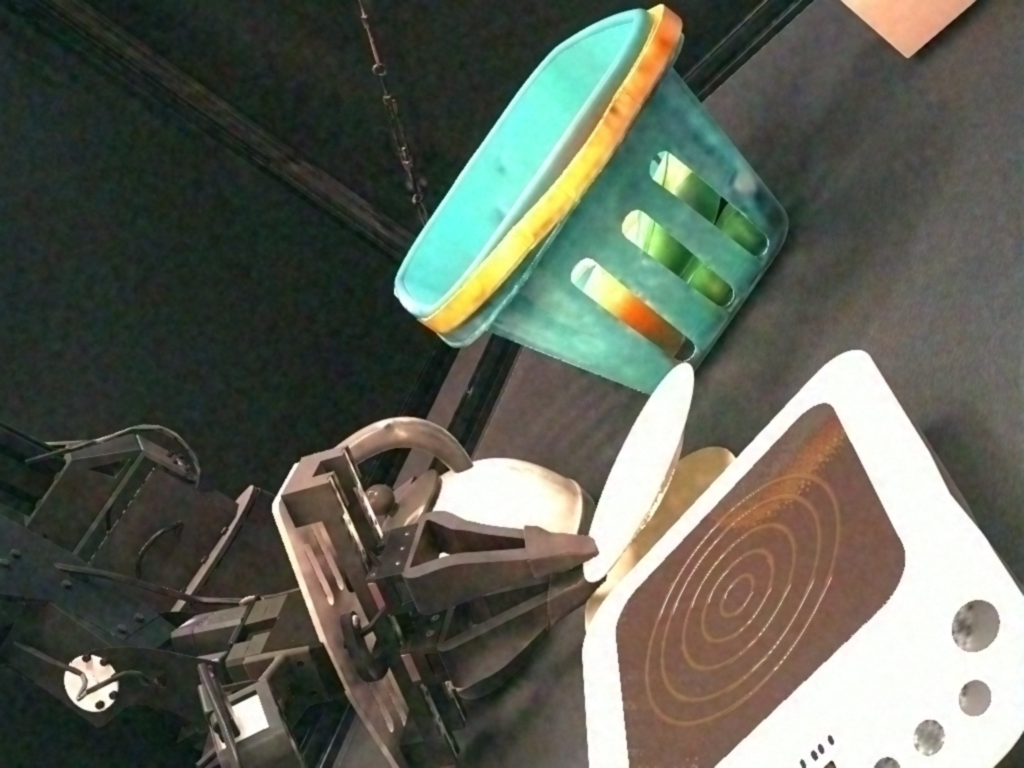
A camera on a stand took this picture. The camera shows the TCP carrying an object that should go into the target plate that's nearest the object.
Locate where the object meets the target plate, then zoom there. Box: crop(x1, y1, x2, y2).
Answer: crop(380, 330, 800, 750)
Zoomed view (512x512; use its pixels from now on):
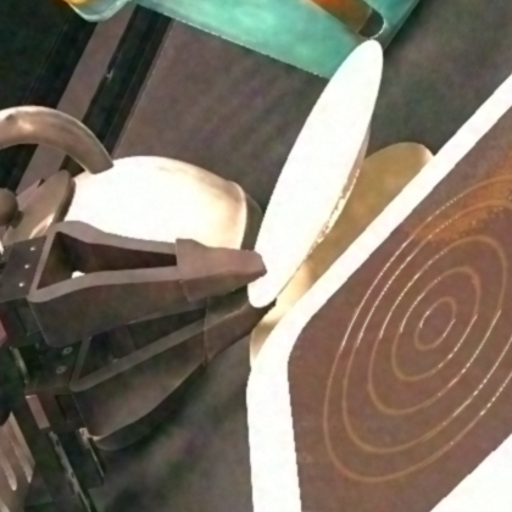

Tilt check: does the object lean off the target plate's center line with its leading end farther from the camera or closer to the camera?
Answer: closer

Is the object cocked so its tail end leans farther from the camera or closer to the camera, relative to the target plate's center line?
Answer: farther

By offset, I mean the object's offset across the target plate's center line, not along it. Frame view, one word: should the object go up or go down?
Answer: down

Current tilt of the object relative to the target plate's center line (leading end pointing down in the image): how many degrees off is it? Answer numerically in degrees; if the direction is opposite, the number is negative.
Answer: -10

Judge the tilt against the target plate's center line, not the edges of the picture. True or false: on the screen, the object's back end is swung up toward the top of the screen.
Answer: False
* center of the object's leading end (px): (336, 183)
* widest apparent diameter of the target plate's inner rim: 270 px
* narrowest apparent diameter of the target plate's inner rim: 109 px
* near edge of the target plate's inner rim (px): (386, 300)
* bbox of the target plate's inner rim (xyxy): [255, 149, 429, 381]
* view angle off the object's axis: 77°
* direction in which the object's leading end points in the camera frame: [0.91, 0.42, 0.09]
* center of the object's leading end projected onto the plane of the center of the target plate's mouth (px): (373, 209)
